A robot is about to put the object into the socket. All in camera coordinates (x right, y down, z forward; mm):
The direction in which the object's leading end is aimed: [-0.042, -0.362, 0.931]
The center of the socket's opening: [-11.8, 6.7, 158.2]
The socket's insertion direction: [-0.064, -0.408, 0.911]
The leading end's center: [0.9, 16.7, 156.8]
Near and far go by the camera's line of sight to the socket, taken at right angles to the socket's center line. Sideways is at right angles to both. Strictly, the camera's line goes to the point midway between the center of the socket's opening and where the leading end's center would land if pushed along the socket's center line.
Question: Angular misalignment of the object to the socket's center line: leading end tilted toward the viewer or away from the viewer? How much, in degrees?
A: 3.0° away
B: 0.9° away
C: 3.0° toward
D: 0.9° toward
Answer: A

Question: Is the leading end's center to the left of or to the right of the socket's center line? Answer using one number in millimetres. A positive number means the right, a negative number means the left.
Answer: +11.9

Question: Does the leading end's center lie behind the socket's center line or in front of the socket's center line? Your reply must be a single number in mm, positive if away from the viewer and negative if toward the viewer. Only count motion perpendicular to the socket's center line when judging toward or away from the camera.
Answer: +9.2

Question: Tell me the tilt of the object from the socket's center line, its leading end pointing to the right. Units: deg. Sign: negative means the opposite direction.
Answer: +1.1
